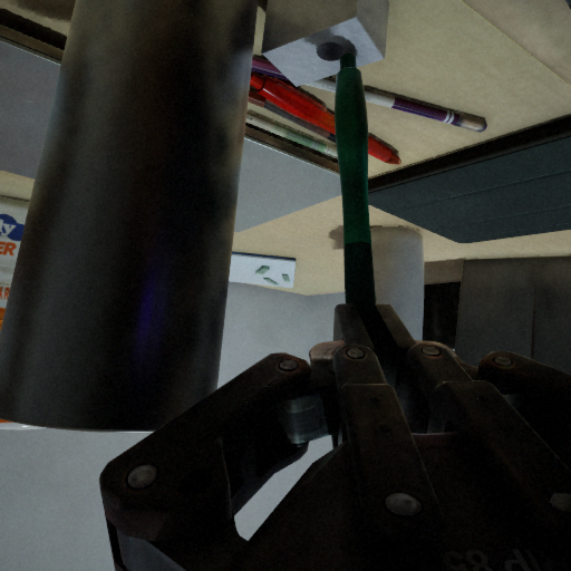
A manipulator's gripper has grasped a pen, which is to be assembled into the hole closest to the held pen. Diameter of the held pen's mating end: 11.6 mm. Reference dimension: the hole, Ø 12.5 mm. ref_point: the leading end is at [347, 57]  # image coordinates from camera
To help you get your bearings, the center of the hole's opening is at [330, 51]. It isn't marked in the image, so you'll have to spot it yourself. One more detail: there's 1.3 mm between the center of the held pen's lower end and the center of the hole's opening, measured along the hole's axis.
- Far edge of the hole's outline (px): [329, 61]
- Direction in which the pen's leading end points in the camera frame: [-0.01, -0.97, 0.24]
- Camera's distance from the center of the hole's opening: 22.3 cm
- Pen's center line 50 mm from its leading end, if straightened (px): [337, 163]
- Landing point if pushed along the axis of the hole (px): [348, 54]
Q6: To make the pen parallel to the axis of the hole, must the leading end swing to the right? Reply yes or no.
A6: Yes
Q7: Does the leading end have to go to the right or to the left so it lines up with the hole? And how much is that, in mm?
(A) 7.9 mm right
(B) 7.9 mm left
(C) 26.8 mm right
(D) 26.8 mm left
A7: B
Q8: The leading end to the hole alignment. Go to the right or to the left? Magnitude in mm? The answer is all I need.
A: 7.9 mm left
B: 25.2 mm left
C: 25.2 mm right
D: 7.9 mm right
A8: A
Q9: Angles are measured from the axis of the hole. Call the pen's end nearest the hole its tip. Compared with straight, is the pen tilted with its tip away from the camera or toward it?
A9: It's tilted with its tip away from the camera.
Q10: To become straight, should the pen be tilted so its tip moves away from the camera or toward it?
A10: It should be tilted so its tip moves toward the camera.
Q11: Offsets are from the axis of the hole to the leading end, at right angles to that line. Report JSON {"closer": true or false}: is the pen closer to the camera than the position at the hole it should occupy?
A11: {"closer": false}
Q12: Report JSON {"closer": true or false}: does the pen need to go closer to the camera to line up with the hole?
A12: {"closer": true}
